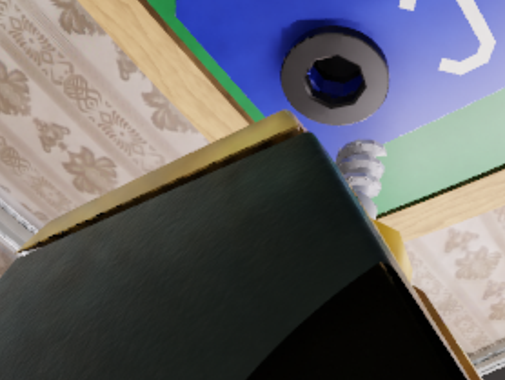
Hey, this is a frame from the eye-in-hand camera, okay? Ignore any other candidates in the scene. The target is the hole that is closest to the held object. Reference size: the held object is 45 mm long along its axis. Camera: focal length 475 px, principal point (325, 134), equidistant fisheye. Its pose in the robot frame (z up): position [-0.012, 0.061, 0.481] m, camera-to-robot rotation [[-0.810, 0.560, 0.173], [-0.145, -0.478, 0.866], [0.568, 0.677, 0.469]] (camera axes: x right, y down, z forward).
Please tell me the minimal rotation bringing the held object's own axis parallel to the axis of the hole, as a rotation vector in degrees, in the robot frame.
[-4, -1, -5]

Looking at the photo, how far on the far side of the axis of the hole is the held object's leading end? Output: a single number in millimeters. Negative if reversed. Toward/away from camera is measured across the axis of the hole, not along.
9.8

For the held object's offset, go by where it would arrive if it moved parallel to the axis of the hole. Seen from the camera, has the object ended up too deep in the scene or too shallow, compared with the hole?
Too deep

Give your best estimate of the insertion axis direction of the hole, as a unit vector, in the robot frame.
[-0.29, 0.96, 0.00]

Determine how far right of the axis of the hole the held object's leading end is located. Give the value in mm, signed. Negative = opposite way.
7.6

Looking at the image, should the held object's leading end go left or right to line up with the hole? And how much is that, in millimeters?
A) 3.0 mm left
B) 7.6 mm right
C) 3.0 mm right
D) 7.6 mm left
D

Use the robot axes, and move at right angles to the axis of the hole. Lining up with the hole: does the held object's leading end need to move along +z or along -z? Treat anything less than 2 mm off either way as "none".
-z
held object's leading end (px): (363, 149)
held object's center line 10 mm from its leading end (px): (355, 181)
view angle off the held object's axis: 40 degrees
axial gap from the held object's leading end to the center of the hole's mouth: 9.7 mm
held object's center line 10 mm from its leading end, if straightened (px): (361, 181)
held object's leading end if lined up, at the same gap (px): (330, 108)
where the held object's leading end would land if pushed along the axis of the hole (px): (364, 121)
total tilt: 6 degrees
